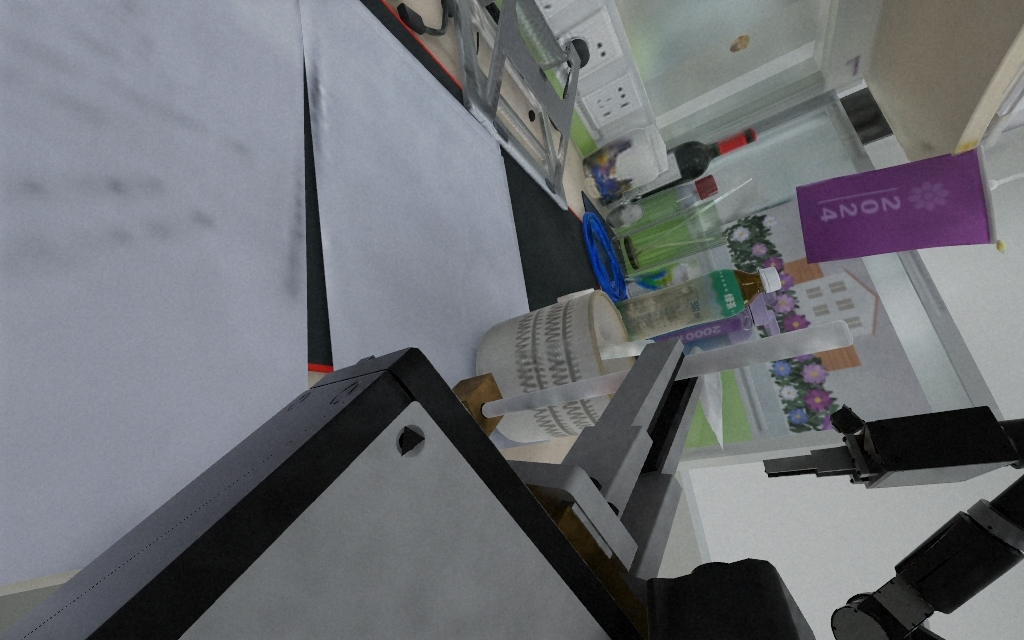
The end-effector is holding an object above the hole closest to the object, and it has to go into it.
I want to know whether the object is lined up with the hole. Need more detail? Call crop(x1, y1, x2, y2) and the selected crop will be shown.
crop(450, 380, 550, 480)
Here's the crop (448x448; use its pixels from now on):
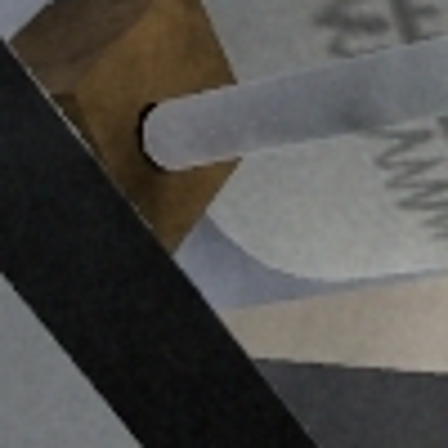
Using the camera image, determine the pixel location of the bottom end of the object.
(162, 137)
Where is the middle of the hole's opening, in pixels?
(157, 138)
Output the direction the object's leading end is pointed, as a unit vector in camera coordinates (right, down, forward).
[-0.72, 0.29, 0.63]
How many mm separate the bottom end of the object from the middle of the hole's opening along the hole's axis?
3 mm
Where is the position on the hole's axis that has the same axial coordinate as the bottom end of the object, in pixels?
(178, 133)
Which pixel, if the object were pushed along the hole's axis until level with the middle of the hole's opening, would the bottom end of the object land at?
(141, 141)
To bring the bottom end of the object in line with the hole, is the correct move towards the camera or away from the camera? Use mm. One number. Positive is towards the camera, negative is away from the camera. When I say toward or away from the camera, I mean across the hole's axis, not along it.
-3
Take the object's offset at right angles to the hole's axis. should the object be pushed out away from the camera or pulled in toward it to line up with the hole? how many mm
pushed out away from the camera, 3 mm
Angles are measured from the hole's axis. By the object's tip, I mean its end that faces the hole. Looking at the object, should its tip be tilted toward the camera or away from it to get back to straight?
toward
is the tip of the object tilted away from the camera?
yes
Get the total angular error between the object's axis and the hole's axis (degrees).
12.9
